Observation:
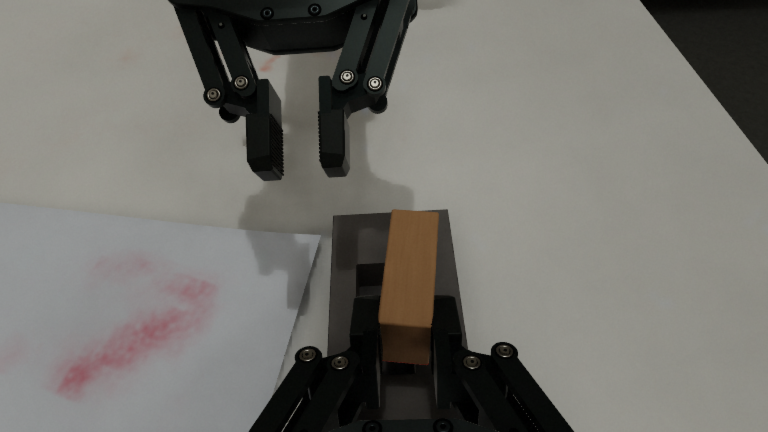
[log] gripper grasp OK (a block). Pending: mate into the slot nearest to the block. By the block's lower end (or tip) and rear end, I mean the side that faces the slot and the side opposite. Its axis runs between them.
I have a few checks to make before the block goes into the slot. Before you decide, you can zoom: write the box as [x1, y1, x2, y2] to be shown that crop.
[280, 192, 520, 432]
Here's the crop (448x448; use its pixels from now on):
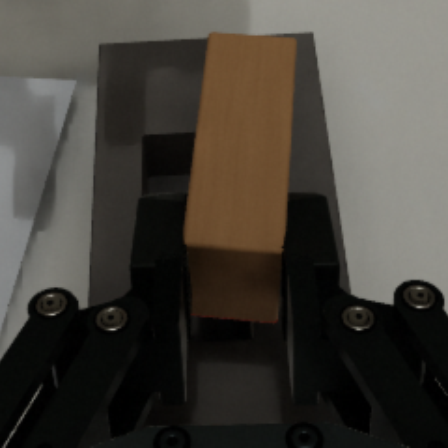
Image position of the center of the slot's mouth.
(193, 229)
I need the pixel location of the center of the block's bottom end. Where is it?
(241, 212)
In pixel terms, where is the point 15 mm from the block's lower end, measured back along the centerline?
(242, 174)
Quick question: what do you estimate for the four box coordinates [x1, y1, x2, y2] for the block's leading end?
[186, 116, 289, 325]
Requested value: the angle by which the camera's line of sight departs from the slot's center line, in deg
30
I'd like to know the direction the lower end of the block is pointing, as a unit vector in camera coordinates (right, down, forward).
[0.03, 0.61, 0.79]
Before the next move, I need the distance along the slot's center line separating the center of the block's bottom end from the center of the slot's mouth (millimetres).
13.3
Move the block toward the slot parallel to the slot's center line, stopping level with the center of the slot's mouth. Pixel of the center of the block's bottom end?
(242, 245)
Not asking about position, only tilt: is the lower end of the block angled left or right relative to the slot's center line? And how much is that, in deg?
1° left
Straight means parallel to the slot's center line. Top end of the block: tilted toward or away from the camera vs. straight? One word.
toward
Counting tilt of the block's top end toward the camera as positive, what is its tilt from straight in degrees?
2°
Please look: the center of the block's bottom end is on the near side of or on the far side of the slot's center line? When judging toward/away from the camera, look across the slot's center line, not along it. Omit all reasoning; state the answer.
near side
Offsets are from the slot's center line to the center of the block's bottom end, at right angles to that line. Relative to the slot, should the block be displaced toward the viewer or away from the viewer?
Away from the viewer
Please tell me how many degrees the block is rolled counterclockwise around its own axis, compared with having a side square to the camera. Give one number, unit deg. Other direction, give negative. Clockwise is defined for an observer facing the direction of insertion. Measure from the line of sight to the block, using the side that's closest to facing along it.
-3
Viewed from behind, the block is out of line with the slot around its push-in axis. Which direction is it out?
Clockwise
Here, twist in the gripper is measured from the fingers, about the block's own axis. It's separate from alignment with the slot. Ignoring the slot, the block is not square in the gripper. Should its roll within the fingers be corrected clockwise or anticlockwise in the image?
Anticlockwise
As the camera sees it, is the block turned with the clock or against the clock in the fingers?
with
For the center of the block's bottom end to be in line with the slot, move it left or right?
left
